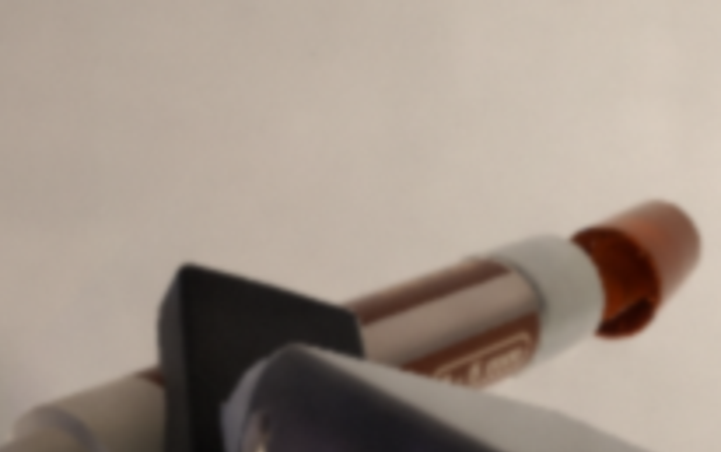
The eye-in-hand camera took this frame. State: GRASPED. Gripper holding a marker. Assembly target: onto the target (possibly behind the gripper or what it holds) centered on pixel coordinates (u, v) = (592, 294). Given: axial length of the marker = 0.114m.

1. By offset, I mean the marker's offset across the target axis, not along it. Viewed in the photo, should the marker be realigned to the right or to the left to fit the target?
Right

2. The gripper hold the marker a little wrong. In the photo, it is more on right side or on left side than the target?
Left side

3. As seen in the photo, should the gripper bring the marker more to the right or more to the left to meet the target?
It should bring it more to the right.

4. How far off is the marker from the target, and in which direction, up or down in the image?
3 mm up

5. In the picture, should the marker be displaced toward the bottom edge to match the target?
Yes

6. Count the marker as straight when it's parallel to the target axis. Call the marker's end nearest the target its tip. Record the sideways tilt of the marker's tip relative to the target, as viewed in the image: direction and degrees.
Right, 7°

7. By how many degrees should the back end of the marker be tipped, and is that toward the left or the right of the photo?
7°, toward the right.

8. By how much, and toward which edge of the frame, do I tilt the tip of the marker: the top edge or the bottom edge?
4° toward the top edge

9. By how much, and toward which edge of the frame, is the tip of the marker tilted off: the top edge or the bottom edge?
4° toward the bottom edge

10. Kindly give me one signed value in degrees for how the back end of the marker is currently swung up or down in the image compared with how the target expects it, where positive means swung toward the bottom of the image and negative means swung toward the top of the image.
-4°
